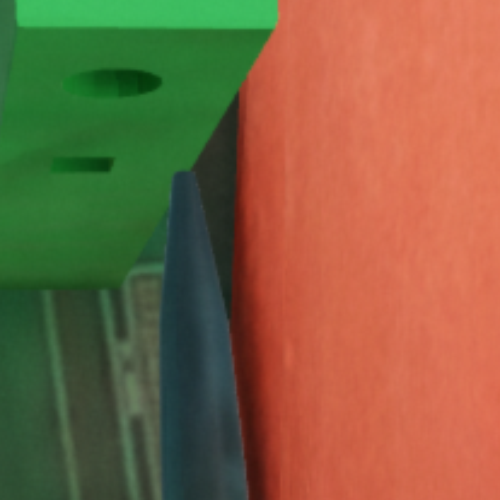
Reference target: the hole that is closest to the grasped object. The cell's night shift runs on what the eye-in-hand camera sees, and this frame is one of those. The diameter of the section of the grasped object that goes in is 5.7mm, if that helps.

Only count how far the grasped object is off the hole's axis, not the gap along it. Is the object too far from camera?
Yes
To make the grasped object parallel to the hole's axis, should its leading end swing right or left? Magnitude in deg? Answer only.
1° right
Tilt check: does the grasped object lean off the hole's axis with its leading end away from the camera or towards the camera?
away
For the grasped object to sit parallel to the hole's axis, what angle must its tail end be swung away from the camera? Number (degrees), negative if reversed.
6
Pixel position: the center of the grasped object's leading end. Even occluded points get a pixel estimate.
(183, 172)
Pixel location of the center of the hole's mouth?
(111, 83)
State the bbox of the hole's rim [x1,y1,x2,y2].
[60, 68, 163, 98]
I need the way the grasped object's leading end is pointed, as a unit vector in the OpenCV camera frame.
[-0.08, -0.94, 0.33]
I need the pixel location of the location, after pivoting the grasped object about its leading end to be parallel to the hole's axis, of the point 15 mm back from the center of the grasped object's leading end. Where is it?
(191, 355)
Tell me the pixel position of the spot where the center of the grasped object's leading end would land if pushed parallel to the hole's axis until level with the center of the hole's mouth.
(179, 90)
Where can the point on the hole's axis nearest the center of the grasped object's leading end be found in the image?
(114, 166)
